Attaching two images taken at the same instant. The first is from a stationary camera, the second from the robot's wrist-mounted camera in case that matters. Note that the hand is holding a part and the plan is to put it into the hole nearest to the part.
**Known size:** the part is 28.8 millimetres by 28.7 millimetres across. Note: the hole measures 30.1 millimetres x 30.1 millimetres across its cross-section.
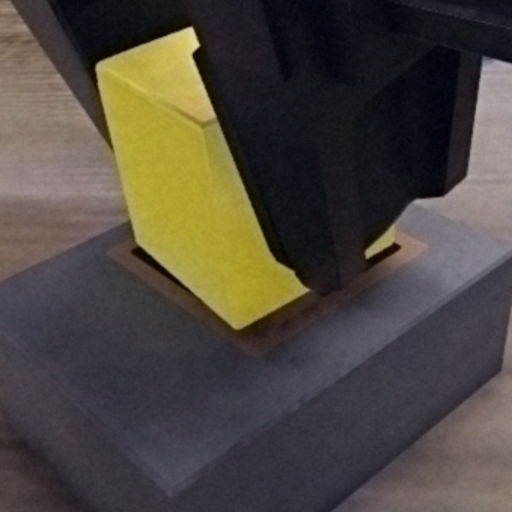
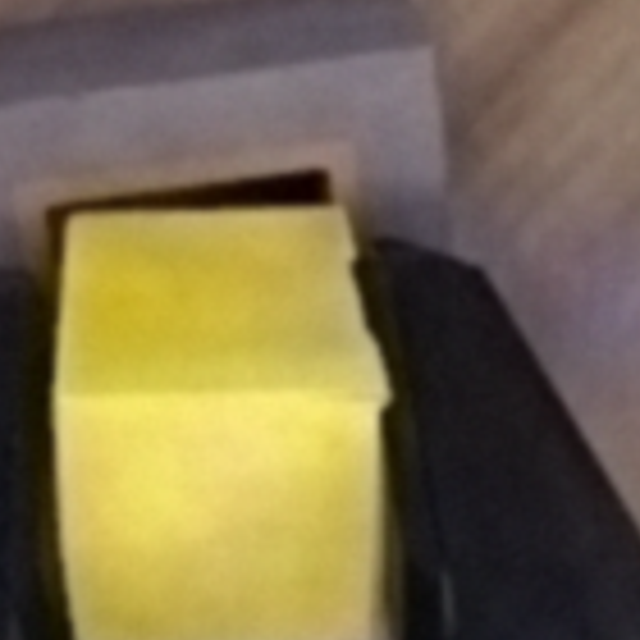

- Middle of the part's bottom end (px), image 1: x=261, y=244
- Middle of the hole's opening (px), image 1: x=263, y=249
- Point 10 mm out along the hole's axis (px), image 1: x=260, y=192
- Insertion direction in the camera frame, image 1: [0.07, 0.83, 0.56]
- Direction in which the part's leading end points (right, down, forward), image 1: [0.13, 0.80, 0.58]
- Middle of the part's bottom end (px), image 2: x=206, y=324
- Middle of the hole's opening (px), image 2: x=204, y=312
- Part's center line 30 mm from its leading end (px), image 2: x=222, y=526
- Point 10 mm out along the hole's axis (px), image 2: x=209, y=364
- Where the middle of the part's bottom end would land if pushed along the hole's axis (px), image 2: x=206, y=318
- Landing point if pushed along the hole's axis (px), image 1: x=261, y=251
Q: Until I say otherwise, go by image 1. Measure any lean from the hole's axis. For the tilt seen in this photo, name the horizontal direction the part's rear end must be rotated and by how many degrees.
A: Right, 4°
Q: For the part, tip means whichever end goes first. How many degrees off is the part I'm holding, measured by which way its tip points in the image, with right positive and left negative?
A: 4°
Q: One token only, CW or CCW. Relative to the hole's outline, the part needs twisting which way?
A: CCW
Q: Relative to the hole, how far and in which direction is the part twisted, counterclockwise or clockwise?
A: It's twisted 7° clockwise.
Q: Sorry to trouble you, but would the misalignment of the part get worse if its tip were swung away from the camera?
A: Yes
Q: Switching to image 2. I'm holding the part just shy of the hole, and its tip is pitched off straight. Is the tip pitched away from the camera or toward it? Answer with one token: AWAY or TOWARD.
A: TOWARD
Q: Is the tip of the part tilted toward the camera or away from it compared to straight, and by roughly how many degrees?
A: Toward the camera, 4°
